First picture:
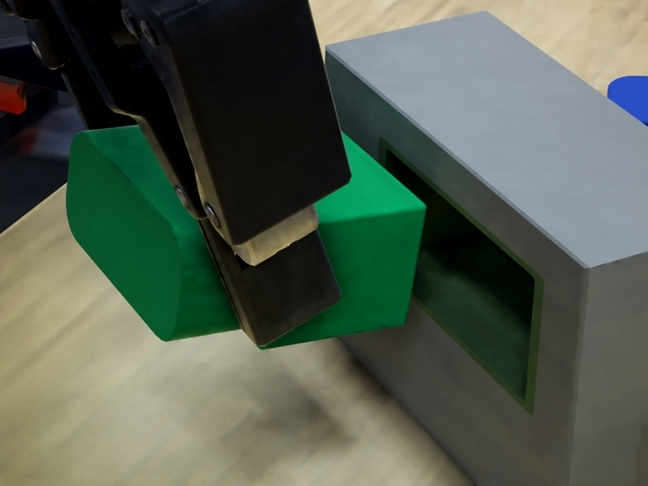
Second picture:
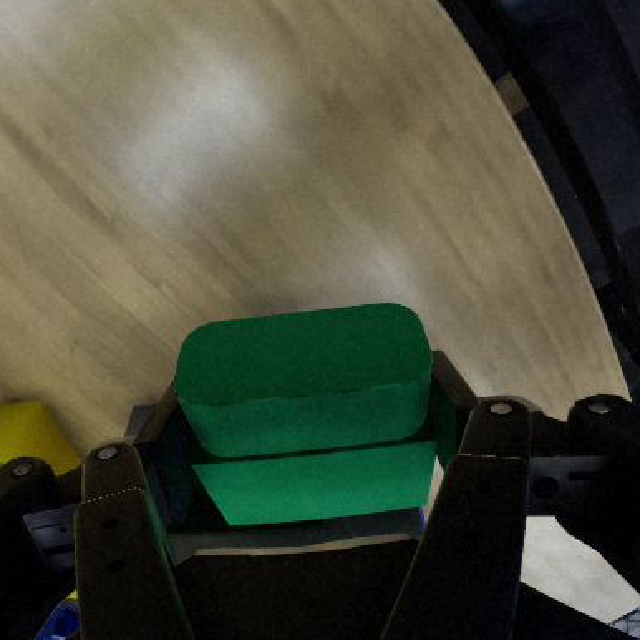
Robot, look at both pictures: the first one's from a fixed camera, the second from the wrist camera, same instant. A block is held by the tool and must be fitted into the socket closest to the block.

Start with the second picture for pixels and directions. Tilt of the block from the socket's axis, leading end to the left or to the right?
right
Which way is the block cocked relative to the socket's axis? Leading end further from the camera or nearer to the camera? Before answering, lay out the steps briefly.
If it were straight, the block would be seen about 38° from end-on
It's seen about 30° from end-on
Its back end leans 38 - 30 = 8° nearer to the camera, so its leading end points further from the camera
Answer: further
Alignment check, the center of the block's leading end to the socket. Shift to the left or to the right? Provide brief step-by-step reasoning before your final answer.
Leading end at [323, 475], socket at [229, 493]
Gap along the axis ≈ 9.1 mm
Pushed straight in, it lands at [325, 491]
Its miss has a component of 93.4 px to the right
Scale that way ≈ 2.87 px/mm
Offset = 93.4 / 2.87 = 32.5 mm
Answer: left
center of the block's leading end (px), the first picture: [346, 202]
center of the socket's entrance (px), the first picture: [453, 270]
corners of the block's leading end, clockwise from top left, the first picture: [291, 86], [427, 205], [405, 326], [275, 200]
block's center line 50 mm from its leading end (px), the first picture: [154, 229]
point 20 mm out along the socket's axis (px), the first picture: [375, 292]
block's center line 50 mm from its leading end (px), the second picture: [303, 374]
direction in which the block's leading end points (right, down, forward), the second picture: [0.05, 0.74, 0.67]
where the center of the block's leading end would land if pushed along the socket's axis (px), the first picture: [380, 194]
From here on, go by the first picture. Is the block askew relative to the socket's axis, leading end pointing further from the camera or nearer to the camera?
further
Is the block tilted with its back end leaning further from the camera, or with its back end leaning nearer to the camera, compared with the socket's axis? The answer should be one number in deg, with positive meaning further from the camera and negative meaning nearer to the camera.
-6
